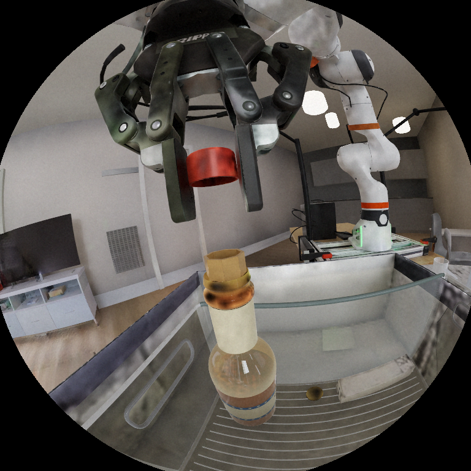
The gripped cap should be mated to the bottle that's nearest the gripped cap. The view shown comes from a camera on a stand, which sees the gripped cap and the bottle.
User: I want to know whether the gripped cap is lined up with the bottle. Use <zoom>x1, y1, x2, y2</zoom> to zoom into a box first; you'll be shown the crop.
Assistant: <zoom>130, 130, 290, 290</zoom>
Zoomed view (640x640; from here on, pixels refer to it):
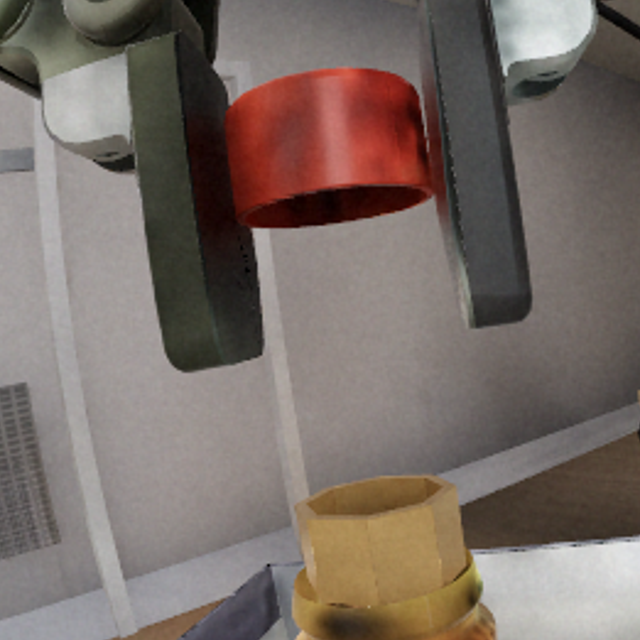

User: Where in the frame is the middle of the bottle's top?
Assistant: [373, 495]

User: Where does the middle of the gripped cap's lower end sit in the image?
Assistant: [335, 208]

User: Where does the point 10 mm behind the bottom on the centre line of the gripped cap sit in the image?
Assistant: [325, 131]

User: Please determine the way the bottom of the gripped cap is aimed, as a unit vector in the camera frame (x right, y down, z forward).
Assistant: [0.13, 0.98, 0.15]

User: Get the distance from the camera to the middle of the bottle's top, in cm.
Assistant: 8.1 cm

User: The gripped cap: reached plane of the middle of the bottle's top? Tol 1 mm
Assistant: No

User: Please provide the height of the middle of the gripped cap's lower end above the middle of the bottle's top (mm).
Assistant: 34.8 mm

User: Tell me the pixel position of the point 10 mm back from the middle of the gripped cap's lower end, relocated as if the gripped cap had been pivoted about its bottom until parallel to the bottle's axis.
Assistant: [325, 131]

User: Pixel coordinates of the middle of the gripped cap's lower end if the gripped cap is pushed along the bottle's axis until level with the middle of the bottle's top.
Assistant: [376, 487]

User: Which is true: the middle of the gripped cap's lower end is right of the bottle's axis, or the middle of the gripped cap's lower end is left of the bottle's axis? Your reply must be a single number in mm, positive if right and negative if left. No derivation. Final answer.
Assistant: 0.5

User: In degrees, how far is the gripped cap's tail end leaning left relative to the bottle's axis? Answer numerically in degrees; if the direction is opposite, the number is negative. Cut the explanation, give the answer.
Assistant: 0

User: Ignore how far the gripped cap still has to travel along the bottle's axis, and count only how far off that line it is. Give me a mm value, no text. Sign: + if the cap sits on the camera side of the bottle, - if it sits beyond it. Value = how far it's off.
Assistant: -3.6

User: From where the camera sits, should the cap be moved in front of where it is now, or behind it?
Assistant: in front

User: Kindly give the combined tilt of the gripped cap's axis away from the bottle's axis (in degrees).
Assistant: 0 deg

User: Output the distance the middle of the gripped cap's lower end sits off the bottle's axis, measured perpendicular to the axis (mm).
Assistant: 3.7 mm
